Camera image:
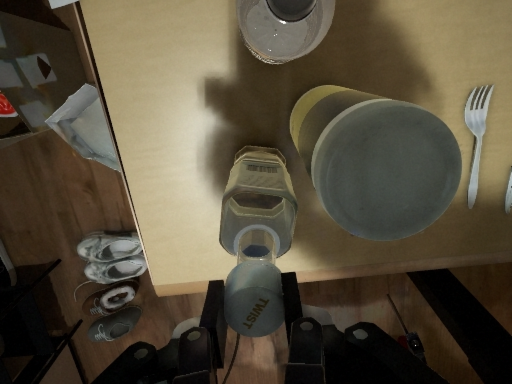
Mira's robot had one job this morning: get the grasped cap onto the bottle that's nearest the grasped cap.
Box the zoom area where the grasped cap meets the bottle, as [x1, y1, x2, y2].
[150, 180, 300, 330]
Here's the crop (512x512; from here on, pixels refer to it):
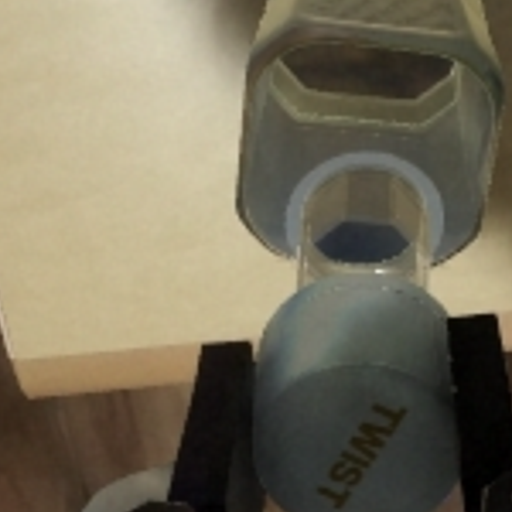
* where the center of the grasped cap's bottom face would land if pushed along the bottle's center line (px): (362, 239)
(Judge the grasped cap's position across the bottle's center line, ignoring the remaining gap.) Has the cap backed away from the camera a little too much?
No
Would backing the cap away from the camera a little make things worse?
No
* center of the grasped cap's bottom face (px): (359, 362)
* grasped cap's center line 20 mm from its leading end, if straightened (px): (357, 449)
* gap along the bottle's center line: 38.1 mm
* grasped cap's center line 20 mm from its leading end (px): (358, 447)
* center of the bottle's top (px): (363, 276)
